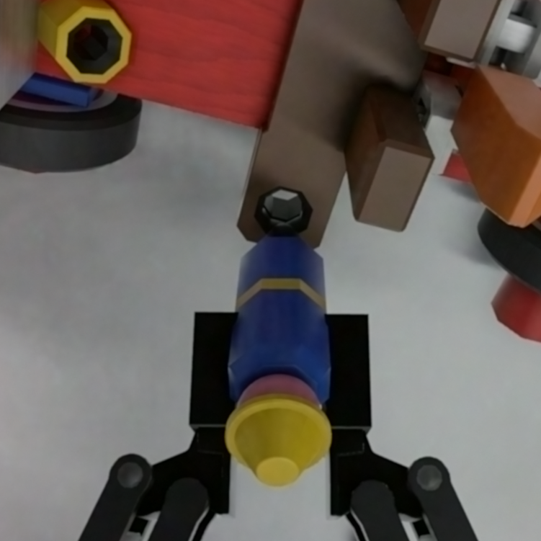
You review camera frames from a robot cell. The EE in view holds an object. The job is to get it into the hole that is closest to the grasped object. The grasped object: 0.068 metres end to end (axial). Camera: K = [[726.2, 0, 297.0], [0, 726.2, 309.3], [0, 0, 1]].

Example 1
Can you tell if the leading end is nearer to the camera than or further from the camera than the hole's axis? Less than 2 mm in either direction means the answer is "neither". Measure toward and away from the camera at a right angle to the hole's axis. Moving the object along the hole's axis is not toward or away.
Further
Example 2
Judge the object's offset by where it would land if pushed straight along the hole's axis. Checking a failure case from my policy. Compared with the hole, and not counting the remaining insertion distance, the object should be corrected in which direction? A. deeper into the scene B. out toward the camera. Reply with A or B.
B
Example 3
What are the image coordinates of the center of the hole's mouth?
[283, 213]
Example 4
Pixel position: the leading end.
[283, 231]
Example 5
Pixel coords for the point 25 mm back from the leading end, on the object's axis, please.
[281, 297]
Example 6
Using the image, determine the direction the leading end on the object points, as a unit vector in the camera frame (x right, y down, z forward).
[0.00, -0.58, 0.82]
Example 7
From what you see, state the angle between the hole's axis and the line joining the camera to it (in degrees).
27.8
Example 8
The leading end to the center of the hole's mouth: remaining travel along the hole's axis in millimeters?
2 mm
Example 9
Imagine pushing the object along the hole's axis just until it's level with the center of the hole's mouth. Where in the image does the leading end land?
[283, 226]
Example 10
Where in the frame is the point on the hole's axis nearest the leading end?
[283, 218]
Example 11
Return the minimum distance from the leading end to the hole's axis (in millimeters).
3
